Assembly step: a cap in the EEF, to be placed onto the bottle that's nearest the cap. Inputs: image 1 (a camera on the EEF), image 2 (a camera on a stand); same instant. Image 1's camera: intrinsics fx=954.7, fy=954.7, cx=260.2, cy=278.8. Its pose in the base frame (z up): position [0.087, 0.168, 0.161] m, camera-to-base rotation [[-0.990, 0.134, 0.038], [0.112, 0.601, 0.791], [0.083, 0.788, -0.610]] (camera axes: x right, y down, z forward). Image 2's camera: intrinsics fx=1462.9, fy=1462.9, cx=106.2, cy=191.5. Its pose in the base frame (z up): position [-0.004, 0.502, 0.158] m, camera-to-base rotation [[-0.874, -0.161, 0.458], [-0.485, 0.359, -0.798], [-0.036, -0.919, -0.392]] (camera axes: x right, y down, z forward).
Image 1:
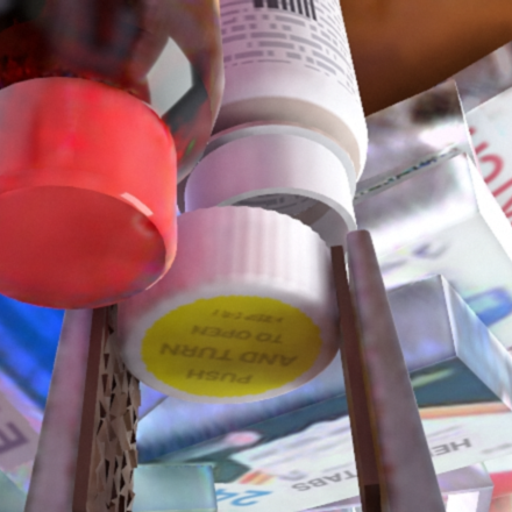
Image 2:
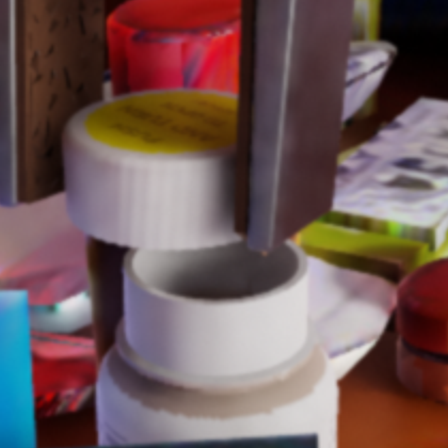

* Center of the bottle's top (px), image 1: [272, 246]
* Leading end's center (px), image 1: [227, 278]
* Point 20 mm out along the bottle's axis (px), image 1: [283, 337]
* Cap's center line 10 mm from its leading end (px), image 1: [230, 325]
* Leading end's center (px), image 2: [176, 204]
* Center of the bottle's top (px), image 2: [215, 261]
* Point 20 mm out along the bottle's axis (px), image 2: [214, 150]
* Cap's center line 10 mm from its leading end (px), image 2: [174, 149]
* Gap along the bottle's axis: 7.9 mm
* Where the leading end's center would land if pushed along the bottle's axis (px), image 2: [177, 246]
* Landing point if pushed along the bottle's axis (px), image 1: [224, 243]
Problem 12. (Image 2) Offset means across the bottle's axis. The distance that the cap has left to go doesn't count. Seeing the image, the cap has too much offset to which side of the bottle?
The left
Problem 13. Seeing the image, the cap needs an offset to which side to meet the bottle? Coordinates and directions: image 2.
The right
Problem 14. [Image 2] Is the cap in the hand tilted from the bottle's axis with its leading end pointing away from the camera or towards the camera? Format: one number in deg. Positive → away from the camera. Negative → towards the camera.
-1
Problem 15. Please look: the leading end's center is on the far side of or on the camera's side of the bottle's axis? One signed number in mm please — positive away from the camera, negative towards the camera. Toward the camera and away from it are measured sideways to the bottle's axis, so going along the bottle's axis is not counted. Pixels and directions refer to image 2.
6.1
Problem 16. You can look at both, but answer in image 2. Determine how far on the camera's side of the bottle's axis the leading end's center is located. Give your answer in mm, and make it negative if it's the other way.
-6.1
